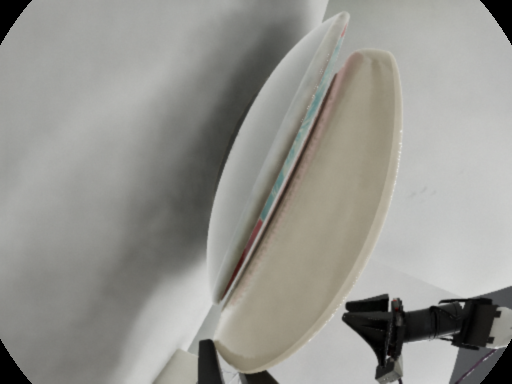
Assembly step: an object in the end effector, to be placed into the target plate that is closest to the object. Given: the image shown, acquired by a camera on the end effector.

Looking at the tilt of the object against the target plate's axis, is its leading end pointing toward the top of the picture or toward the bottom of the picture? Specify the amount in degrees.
0°
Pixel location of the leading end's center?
(279, 193)
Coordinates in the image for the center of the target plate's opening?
(290, 162)
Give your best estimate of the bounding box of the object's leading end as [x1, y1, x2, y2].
[218, 70, 335, 314]
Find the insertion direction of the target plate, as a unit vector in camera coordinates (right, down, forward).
[-0.90, -0.43, 0.11]
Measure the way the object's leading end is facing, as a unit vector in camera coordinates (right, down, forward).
[-0.89, -0.43, 0.11]
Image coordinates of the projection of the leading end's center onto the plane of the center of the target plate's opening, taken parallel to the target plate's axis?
(276, 191)
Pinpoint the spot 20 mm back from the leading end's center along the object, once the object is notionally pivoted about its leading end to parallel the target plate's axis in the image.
(306, 206)
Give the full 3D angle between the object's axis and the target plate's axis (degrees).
0°
